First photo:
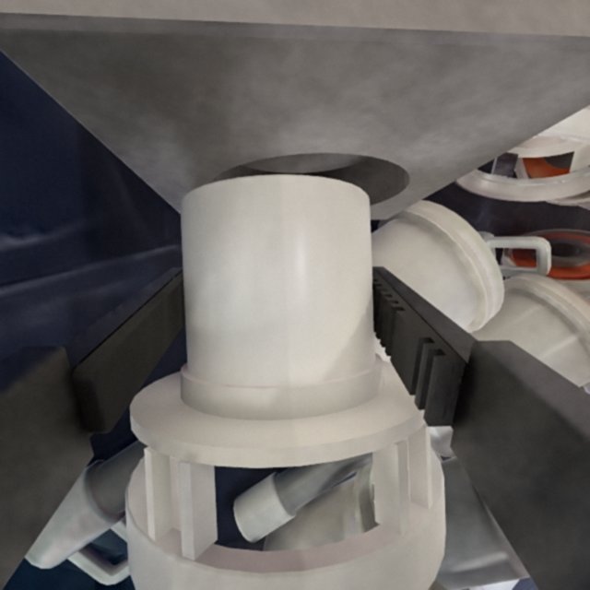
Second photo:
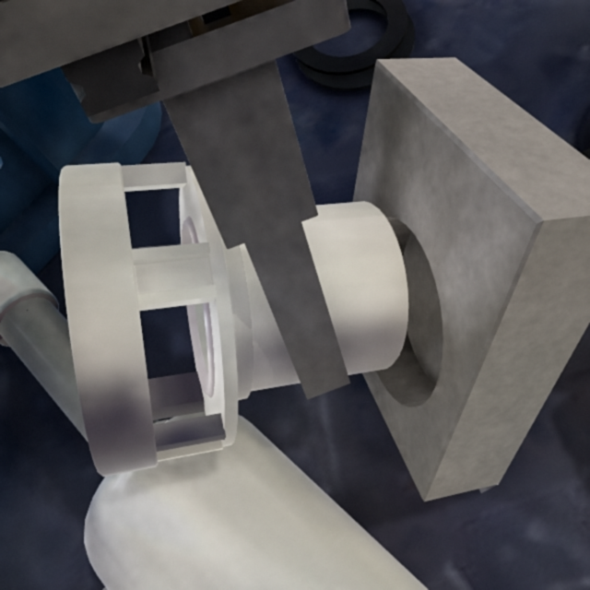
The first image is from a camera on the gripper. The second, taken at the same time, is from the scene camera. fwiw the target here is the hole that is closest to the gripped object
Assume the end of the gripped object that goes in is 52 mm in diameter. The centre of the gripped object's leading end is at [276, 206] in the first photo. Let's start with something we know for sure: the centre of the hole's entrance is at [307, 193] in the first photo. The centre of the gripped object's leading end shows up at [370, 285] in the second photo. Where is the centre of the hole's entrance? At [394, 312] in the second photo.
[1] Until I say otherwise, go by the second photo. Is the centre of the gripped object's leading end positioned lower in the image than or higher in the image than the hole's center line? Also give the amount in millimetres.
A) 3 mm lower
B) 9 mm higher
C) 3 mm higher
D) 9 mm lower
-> B
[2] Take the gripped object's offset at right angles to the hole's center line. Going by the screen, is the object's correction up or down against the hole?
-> The correction is down on the screen.
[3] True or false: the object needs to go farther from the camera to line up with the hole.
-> False
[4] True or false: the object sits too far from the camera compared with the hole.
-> True
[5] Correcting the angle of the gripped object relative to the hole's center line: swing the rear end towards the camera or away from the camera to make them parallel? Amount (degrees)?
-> 0°
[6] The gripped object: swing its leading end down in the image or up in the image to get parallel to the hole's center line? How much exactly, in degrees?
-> 0°
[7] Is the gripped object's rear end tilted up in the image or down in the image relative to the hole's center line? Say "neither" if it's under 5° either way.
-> neither
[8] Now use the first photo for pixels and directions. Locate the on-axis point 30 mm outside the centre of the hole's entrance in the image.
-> [311, 294]
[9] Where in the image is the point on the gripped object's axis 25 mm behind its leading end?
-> [279, 293]
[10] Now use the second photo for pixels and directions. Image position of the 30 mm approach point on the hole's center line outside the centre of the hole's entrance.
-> [299, 325]
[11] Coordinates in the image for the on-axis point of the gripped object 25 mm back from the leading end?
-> [293, 295]
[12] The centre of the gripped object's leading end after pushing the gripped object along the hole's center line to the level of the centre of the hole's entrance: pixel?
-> [384, 284]
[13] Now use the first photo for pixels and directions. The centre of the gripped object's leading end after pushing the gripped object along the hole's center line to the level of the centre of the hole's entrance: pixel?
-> [275, 190]
